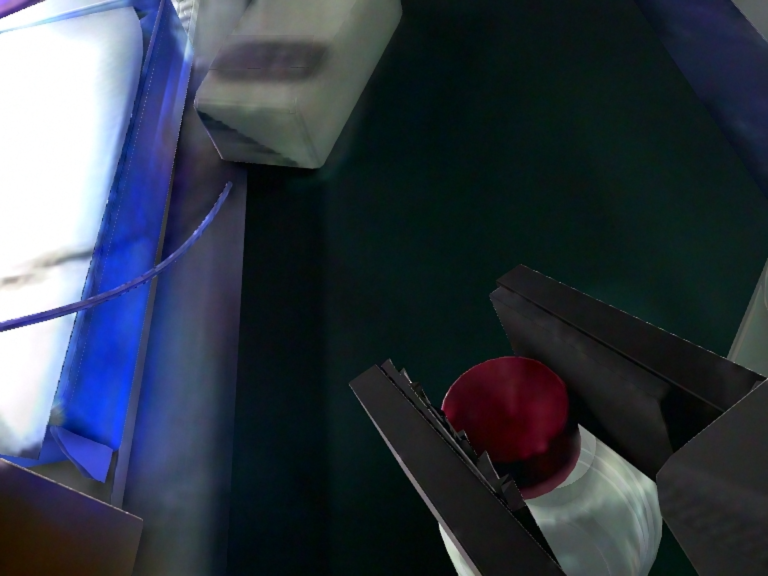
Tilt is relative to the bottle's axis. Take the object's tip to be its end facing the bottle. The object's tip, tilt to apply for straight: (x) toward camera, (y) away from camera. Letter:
y

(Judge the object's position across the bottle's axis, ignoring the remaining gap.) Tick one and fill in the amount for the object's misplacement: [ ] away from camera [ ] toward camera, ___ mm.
Toward camera, 5.4 mm

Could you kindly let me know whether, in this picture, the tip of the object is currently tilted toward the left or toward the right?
The tip is tilted toward the right.

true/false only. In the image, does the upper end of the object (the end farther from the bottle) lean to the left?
true

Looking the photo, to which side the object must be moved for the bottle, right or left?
Right

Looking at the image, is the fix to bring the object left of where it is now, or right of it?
The fix is to bring it right.
